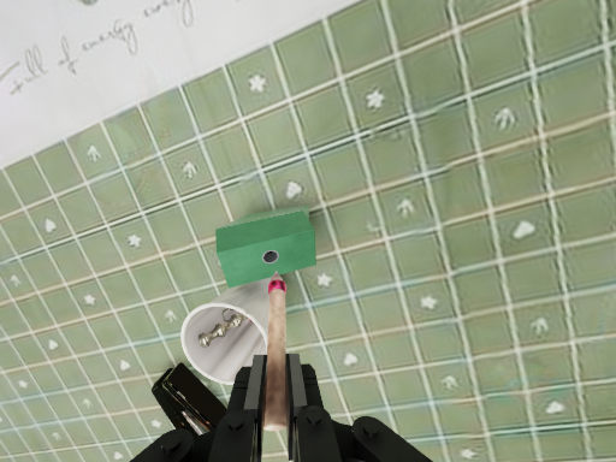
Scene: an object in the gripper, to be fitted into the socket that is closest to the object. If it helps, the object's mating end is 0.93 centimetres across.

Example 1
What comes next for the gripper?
Tilt the object's rear end 14 degrees to the right and 6 degrees toward the viewer, pivoting on its leading end. Move the object 0.8 mm to the left and 5.1 mm toward the viewer. Then slide it straight in.
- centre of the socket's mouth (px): [270, 256]
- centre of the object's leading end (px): [276, 271]
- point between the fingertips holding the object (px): [276, 380]
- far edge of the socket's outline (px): [272, 261]
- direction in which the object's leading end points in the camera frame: [-0.09, -0.66, 0.74]
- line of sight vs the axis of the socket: 40 degrees
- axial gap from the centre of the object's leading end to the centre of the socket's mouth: 11.4 mm
